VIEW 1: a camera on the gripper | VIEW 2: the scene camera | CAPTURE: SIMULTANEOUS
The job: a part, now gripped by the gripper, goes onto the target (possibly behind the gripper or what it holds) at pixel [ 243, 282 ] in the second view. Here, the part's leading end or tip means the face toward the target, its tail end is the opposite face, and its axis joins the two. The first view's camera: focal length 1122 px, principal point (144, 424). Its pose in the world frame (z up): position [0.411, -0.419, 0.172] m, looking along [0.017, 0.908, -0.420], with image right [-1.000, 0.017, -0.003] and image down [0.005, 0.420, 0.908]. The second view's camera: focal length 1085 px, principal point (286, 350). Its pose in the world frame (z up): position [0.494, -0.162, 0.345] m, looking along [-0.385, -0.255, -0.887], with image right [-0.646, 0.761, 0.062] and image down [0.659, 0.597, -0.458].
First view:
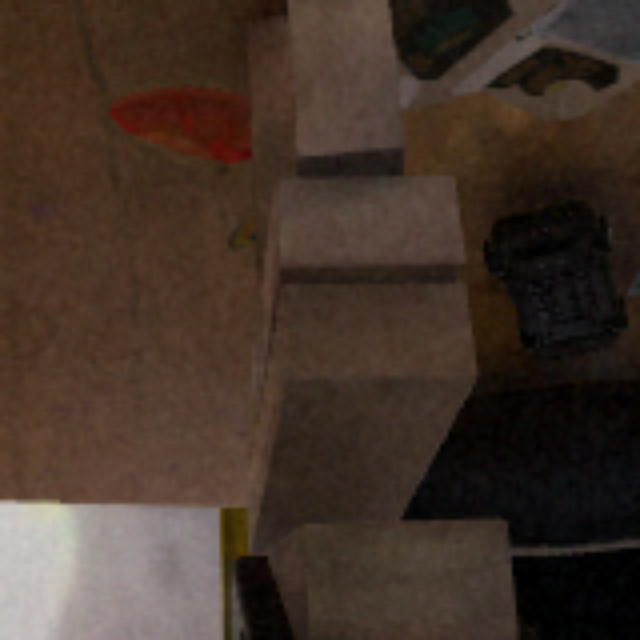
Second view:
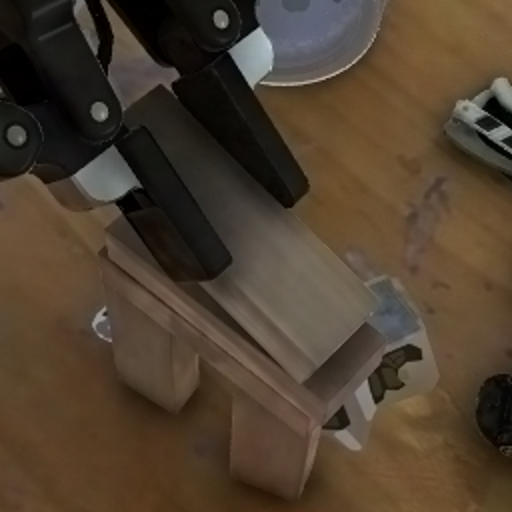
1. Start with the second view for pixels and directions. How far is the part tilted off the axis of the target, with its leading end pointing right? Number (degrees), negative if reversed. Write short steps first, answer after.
Leading end at (224, 245)
10 mm back along its center line: (232, 228)
If it were straight, that would be at (224, 223)
The difference has a component of 8.4 px right
At about 4.2 px/mm, that's 8.4 / 4.2 = 2.0 mm
Its tail end leans asin(2.0 / 10) = 12° that way, so its leading end points left
Answer: -12
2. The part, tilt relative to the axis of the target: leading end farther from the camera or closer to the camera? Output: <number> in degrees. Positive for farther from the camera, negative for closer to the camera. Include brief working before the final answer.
Leading end at (224, 245)
10 mm back along its center line: (232, 228)
If it were straight, that would be at (224, 223)
The difference has a component of 4.5 px closer to the camera
At about 3.5 px/mm, that's 4.5 / 3.5 = 1.3 mm
Its tail end leans asin(1.3 / 10) = 7° that way, so its leading end points farther from the camera
Answer: 7
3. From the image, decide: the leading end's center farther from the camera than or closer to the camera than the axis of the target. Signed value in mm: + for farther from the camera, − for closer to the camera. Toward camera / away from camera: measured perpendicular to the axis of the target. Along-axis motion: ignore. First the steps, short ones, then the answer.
The second view: leading end at (224, 245), target at (243, 282)
The first view: leading end at (345, 548), target at (341, 487)
Let g be the gap along the axis, d the offset away from the second view's camera, and s the offset to the right in the second view
s ≈ -5.3 mm
In the second view it looks 8.6 mm out along the axis: 0.51 g + 0.86 d + 0.02 s = 8.6
In the first view it looks 9.2 mm out along the axis: 0.93 g - 0.18 d + 0.31 s = 9.2
Solving: g = 12.2 mm, d = 2.9 mm
Answer: 2.9
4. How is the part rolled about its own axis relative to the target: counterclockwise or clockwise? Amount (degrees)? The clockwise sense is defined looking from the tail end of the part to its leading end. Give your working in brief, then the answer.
Across its leading end, its midline runs from (117, 139) to (332, 353)
Matched to the target, that would run from (114, 141) to (335, 351)
So it's rolled about 1° clockwise
Answer: Clockwise, 1°
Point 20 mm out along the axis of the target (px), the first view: (351, 609)
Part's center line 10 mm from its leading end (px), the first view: (349, 615)
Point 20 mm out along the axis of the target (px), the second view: (246, 239)
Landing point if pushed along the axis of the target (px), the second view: (223, 271)
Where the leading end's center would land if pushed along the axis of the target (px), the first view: (339, 473)
